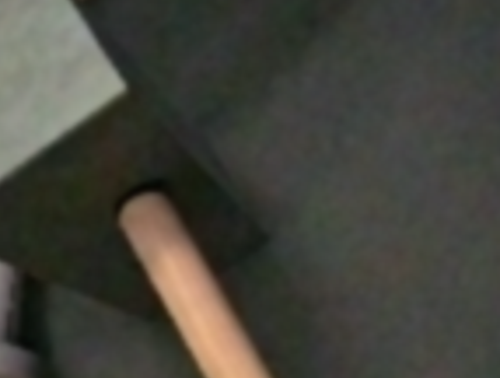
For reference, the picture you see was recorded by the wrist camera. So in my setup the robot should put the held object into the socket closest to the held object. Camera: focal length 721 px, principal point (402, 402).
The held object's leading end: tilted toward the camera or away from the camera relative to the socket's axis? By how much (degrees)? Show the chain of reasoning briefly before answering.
If it were straight, the held object would be seen about 60° from end-on
It's seen about 58° from end-on
Its tail end leans 60 - 58 = 2° toward the camera, so its leading end points away from the camera
Answer: 2° away

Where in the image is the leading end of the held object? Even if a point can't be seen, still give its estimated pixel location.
(143, 207)

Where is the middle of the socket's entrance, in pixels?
(146, 202)

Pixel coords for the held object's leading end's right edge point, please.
(167, 195)

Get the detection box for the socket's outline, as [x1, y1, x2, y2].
[114, 178, 178, 224]

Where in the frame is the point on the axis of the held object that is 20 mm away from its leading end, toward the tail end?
(179, 271)

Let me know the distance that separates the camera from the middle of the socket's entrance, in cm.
20.2 cm

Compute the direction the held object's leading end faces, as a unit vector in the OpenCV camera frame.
[-0.51, -0.84, 0.18]

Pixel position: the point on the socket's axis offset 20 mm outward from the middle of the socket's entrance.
(186, 265)

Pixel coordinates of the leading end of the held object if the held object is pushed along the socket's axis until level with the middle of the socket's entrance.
(139, 201)

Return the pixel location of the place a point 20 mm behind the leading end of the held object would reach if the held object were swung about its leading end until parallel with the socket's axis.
(183, 271)
